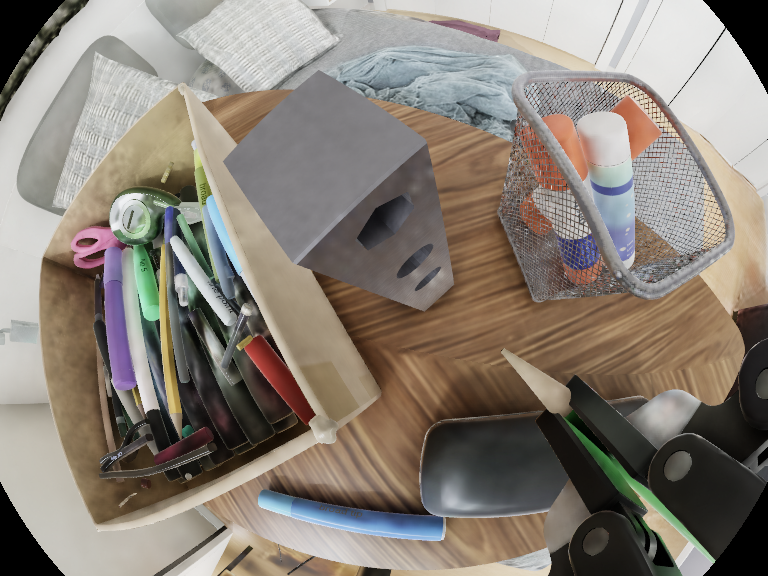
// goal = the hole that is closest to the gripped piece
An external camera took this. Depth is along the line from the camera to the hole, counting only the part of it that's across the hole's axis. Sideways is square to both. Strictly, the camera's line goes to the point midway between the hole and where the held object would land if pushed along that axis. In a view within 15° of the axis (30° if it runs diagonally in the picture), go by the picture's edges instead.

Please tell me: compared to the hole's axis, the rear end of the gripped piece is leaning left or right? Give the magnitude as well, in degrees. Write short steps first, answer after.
Leading end at [502, 349]
30 mm back along its center line: [578, 417]
If it were straight, that would be at [566, 426]
The difference has a component of 15.0 px right
At about 3.66 px/mm, that's 15.0 / 3.66 = 4.1 mm
Its rear end leans asin(4.1 / 30) = 8° that way, so its leading end points left
=> Right, 8°

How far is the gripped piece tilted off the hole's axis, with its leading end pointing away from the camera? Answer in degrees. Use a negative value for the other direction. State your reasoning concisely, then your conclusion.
Leading end at [502, 349]
30 mm back along its center line: [578, 417]
If it were straight, that would be at [566, 426]
The difference has a component of 2.5 px toward the camera
At about 1.59 px/mm, that's 2.5 / 1.59 = 1.6 mm
Its rear end leans asin(1.6 / 30) = 3° that way, so its leading end points away from the camera
=> 3

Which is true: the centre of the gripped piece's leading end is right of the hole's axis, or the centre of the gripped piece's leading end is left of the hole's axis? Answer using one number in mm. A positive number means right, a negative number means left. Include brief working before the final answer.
Leading end at [502, 349], hole at [415, 261]
Gap along the axis ≈ 33.4 mm
Pushed straight in, it lands at [419, 258]
Its miss has a component of 4.8 px right
Scale that way ≈ 3.63 px/mm
Offset = 4.8 / 3.63 = 1.3 mm
=> 1.3

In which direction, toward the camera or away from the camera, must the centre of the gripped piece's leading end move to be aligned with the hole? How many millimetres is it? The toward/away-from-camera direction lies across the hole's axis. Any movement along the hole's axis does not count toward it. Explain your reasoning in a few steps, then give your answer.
Leading end at [502, 349], hole at [415, 261]
Gap along the axis ≈ 33.4 mm
Pushed straight in, it lands at [419, 258]
Its miss has a component of 0.8 px away from the camera
Scale that way ≈ 0.92 px/mm
Offset = 0.8 / 0.92 = 0.9 mm
=> Toward, 0.9 mm
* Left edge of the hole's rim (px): [397, 278]
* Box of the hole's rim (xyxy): [396, 243, 433, 278]
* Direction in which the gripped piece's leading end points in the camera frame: [-0.71, -0.62, 0.33]
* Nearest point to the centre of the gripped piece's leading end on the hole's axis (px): [498, 353]
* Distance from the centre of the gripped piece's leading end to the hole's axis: 1.6 mm
